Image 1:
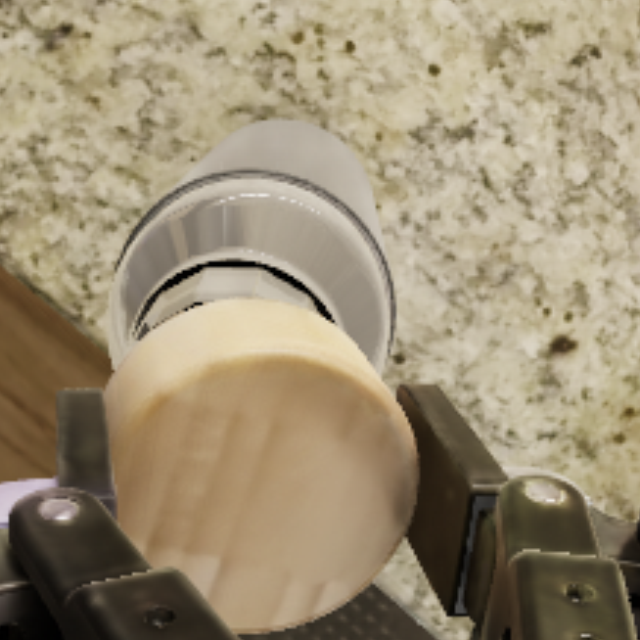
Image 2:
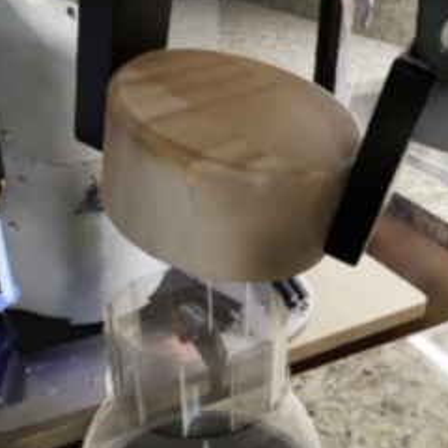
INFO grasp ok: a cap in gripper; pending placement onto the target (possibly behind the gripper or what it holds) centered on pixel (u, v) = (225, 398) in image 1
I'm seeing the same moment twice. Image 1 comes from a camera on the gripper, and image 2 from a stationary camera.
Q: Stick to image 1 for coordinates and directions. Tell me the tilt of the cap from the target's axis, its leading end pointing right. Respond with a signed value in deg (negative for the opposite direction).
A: -15
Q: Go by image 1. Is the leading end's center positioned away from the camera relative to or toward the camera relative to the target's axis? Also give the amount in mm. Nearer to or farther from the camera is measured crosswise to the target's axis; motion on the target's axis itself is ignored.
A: 3.5 mm toward
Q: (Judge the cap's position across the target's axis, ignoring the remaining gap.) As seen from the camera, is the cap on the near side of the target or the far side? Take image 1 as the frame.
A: near
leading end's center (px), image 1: (240, 437)
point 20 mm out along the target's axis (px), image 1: (213, 436)
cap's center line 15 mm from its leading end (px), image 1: (255, 478)
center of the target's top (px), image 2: (197, 308)
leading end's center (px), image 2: (220, 207)
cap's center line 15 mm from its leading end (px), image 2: (235, 143)
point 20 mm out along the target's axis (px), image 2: (194, 231)
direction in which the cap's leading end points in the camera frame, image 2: [-0.24, 0.69, 0.68]
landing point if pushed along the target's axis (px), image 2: (221, 308)
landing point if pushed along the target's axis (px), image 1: (252, 388)
